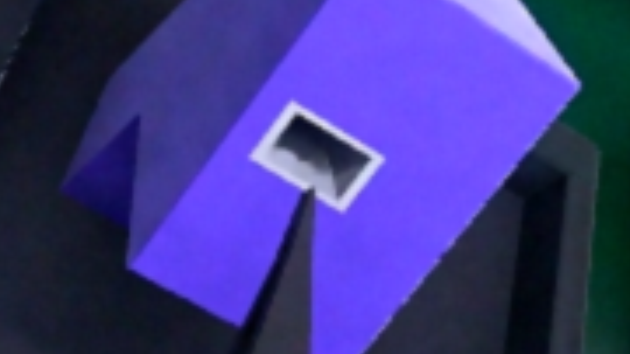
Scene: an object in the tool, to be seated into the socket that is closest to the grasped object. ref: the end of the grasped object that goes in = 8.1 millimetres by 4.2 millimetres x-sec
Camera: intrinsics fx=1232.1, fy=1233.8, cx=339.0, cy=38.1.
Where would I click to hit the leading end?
(308, 192)
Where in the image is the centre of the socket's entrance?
(317, 157)
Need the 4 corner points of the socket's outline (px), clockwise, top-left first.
(296, 111), (372, 157), (337, 202), (262, 157)
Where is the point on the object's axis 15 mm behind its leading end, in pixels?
(287, 279)
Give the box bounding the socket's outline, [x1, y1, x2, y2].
[262, 111, 372, 202]
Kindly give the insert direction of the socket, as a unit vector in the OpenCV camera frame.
[-0.11, -0.36, 0.93]
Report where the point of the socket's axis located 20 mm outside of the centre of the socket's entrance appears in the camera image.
(336, 248)
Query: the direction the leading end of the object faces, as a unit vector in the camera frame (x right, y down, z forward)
[0.10, -0.42, 0.90]
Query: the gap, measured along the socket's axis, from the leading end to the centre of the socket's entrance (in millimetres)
15 mm
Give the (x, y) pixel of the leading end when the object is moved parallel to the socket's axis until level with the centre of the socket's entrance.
(297, 129)
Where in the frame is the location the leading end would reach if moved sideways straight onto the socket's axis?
(330, 222)
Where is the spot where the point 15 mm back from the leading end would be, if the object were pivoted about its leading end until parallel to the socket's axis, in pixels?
(322, 270)
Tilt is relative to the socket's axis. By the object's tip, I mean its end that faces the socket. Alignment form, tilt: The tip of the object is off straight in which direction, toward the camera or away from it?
The tip is off straight by 2° toward the camera.
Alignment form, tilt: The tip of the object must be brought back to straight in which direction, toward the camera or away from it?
The tip must be brought back 2° away from the camera.
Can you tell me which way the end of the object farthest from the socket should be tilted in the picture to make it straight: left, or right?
Right
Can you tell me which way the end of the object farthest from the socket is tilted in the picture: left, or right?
Left
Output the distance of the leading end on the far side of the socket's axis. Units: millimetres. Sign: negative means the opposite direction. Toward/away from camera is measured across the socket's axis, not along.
-4
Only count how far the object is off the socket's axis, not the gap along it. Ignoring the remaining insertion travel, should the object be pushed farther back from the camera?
Yes.
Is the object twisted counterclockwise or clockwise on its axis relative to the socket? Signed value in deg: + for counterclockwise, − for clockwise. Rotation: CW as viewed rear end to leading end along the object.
-13
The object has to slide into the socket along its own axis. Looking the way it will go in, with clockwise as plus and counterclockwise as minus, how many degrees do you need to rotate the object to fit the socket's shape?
-13°
